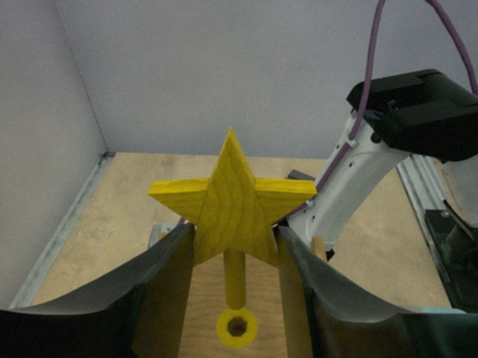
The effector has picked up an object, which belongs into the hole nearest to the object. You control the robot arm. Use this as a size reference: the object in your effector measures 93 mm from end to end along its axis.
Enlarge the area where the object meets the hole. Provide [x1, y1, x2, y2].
[190, 238, 310, 358]
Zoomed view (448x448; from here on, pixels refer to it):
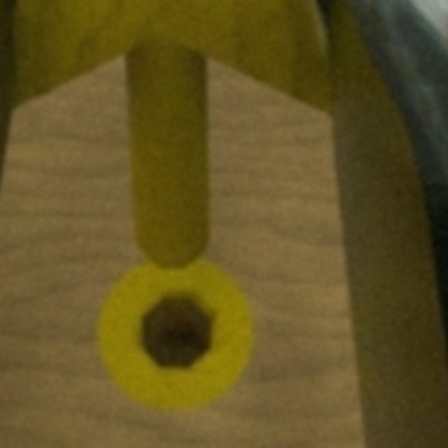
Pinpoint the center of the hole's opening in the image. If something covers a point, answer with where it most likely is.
(175, 329)
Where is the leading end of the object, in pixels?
(173, 247)
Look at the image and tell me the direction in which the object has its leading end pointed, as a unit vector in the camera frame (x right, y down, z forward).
[0.02, 0.89, 0.47]
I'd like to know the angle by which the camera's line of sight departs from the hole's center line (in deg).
23°
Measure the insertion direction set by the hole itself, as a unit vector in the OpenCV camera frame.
[0.02, 0.73, 0.68]
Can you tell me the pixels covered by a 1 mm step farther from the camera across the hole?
6.5
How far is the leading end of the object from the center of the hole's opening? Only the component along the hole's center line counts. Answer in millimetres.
32 mm
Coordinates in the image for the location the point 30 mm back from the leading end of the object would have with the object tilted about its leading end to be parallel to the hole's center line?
(167, 126)
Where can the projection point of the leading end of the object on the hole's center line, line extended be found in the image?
(170, 228)
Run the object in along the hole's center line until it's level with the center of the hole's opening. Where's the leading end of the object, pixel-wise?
(178, 347)
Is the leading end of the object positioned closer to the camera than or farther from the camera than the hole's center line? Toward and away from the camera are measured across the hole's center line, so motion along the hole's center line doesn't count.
closer
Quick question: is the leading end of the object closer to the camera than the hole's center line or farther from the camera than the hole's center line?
closer
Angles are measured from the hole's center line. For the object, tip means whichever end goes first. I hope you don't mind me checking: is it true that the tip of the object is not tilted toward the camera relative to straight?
No
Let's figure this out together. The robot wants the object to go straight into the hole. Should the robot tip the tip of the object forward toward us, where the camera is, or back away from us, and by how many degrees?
Back away from us, 15 degrees.
